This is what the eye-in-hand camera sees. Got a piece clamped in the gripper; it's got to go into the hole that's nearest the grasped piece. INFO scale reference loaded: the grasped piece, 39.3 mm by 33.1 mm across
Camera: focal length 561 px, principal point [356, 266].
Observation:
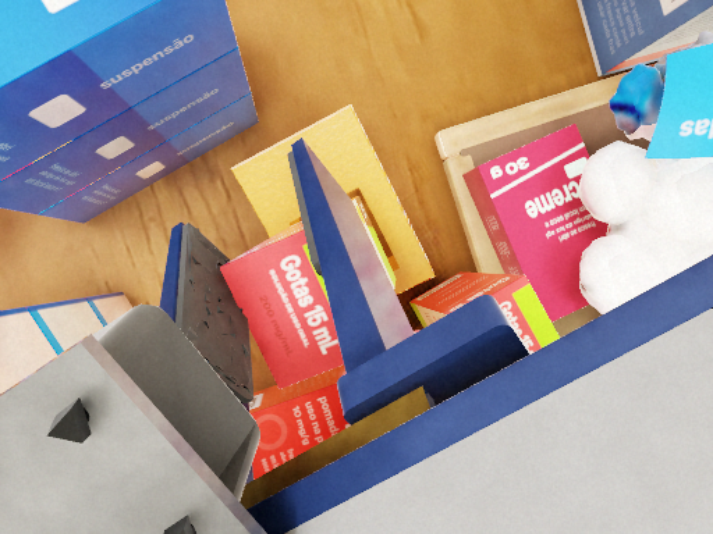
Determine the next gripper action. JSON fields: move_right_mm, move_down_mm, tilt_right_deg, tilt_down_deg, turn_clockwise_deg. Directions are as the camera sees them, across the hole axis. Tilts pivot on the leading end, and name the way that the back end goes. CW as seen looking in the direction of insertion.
{"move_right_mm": 0.8, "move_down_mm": -1.5, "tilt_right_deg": 6, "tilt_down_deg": 5, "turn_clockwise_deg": -3}

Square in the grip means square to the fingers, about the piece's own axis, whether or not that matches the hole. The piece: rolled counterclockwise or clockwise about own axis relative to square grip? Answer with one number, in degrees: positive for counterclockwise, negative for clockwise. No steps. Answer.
-9
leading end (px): [342, 252]
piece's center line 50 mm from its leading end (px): [323, 278]
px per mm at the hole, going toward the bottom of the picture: 2.2
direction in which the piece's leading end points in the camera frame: [0.11, -0.20, 0.97]
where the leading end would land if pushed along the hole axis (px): [343, 249]
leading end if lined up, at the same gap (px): [344, 249]
